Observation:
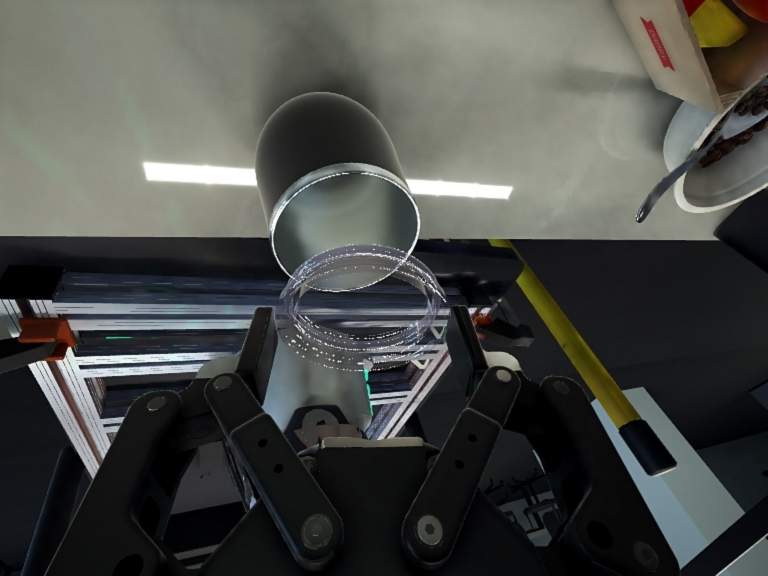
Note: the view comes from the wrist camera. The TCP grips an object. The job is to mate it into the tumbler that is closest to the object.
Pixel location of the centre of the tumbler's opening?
(348, 239)

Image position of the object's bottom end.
(363, 298)

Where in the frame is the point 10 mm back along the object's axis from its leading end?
(363, 314)

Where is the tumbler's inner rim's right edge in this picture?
(417, 219)

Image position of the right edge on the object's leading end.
(435, 288)

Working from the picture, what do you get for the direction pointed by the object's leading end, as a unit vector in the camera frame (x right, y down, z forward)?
[-0.05, -0.74, 0.67]

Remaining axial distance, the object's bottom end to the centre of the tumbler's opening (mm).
33.6 mm

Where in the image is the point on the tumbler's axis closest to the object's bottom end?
(363, 285)

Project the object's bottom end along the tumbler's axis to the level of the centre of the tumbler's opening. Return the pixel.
(349, 252)

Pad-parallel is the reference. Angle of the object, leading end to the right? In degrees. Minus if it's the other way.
0

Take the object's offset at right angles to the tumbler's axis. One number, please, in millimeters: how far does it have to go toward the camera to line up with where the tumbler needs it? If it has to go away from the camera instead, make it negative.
+8.8 mm

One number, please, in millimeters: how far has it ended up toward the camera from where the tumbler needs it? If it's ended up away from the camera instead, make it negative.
-8.8 mm

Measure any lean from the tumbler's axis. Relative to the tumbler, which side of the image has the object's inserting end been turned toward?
Right

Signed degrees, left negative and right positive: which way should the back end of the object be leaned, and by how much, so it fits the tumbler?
+12°

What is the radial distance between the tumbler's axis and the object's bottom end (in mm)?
8.9 mm
